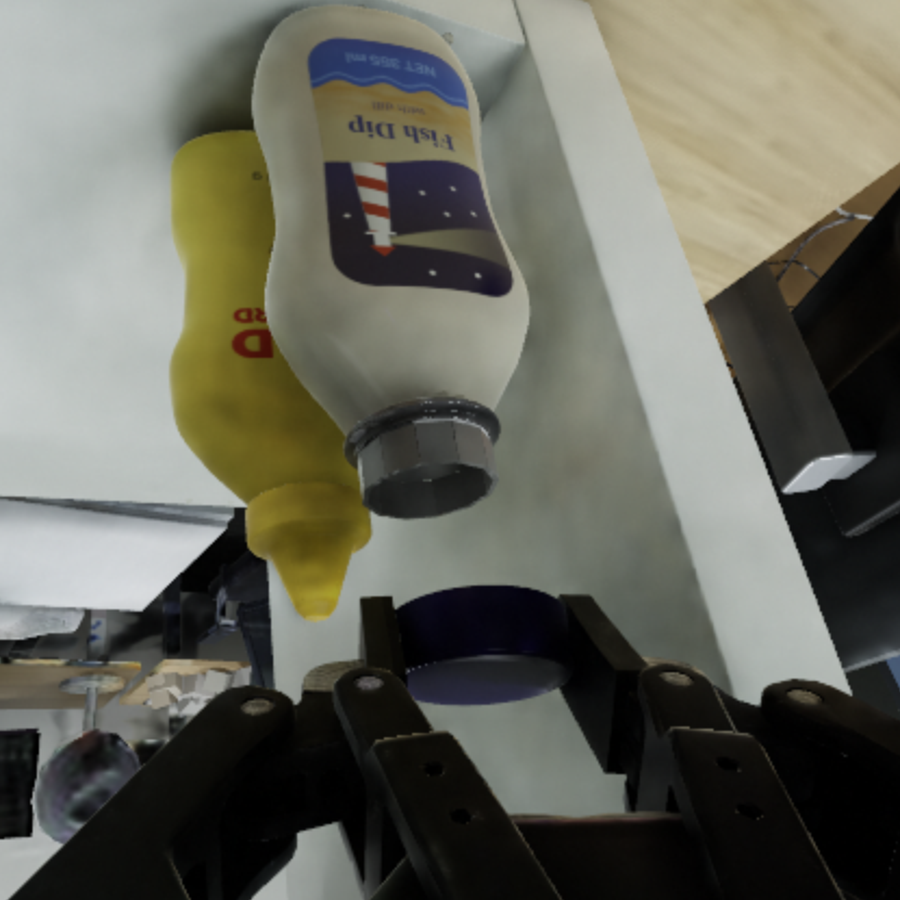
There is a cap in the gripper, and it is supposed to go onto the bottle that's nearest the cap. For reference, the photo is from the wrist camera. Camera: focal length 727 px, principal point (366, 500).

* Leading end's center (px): (474, 620)
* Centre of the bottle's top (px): (429, 492)
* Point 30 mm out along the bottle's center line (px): (449, 608)
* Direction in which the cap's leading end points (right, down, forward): [-0.02, -0.86, 0.51]
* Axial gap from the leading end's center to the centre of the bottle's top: 34.4 mm
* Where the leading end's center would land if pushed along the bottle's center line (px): (450, 484)
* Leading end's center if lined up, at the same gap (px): (452, 626)
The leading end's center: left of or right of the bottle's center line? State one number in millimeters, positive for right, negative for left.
5.3
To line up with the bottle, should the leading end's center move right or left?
Left
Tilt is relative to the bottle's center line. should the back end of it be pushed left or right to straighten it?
right
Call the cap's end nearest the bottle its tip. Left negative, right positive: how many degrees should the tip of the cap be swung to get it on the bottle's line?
-4°
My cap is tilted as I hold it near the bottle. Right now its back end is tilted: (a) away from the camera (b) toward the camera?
b
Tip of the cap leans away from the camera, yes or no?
Yes
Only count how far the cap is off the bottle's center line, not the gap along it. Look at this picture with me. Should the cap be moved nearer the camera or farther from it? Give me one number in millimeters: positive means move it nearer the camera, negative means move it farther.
-2.7 mm
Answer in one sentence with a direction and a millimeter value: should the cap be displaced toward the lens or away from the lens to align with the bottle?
It should be displaced 2.7 mm away from the lens.
